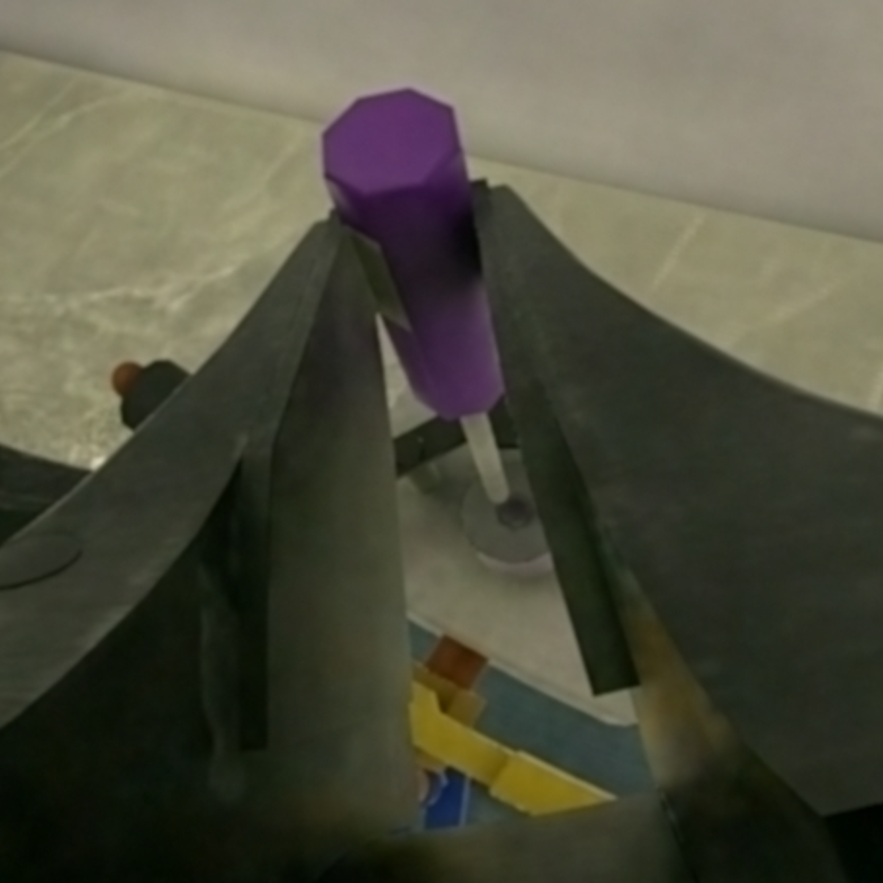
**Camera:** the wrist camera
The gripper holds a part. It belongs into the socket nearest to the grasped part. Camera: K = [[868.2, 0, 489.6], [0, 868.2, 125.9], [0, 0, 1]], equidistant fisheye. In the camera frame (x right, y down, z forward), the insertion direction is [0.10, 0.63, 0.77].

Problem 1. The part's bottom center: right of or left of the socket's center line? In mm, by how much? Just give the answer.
left, 3.1 mm
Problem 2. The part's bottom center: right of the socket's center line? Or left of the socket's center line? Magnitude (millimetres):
left, 3.1 mm
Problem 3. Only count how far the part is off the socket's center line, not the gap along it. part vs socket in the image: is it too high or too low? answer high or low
high
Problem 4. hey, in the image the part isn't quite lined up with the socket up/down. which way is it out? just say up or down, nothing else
up
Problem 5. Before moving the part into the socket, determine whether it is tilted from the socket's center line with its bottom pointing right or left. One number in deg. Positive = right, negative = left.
1
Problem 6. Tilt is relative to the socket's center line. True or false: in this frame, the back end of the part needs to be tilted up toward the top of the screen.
False
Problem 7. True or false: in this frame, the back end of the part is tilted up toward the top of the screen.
True
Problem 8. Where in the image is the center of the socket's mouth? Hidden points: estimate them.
[515, 511]
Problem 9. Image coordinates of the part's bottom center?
[499, 497]
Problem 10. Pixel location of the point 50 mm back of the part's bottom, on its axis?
[474, 420]
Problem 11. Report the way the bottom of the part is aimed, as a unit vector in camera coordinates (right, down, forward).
[0.11, 0.67, 0.73]
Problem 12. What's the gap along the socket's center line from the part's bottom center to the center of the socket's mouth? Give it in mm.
Can't tell exactly from nearly end-on: probably 3 to 27 mm. A side view would settle it.
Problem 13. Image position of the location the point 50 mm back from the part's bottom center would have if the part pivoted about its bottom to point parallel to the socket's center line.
[476, 434]
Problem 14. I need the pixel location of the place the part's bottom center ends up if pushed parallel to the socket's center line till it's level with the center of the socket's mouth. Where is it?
[502, 506]
